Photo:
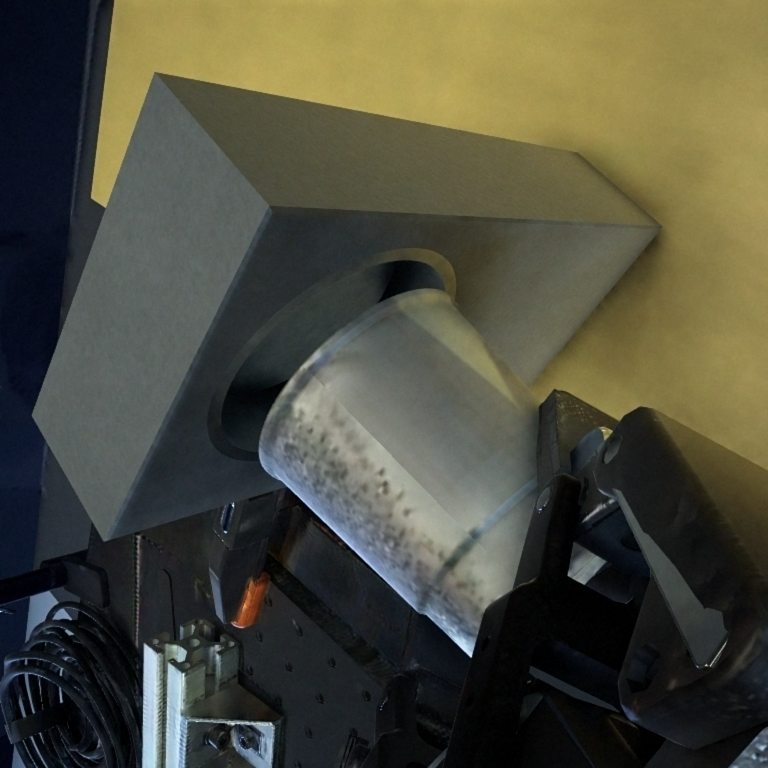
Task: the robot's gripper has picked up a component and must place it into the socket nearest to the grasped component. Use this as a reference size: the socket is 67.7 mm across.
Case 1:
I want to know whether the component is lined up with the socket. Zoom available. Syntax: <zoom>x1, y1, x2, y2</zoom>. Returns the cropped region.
<zoom>120, 230, 560, 670</zoom>
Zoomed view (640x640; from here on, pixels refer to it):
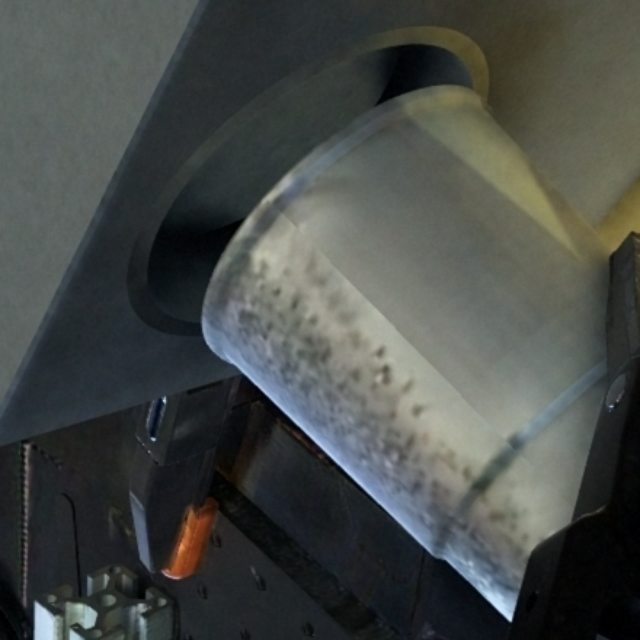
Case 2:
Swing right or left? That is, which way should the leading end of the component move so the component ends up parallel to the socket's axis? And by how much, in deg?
right, 4°
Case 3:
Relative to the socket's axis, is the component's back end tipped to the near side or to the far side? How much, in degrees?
0°
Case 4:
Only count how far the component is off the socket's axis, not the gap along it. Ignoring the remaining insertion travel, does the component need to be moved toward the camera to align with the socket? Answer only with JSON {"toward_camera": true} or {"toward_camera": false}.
{"toward_camera": true}
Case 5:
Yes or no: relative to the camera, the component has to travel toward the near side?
Yes
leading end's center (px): (352, 227)
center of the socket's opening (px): (319, 193)
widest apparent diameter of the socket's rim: 391 px
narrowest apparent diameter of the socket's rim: 175 px
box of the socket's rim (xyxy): [148, 44, 472, 322]
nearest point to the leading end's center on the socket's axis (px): (336, 213)
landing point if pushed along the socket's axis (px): (336, 207)
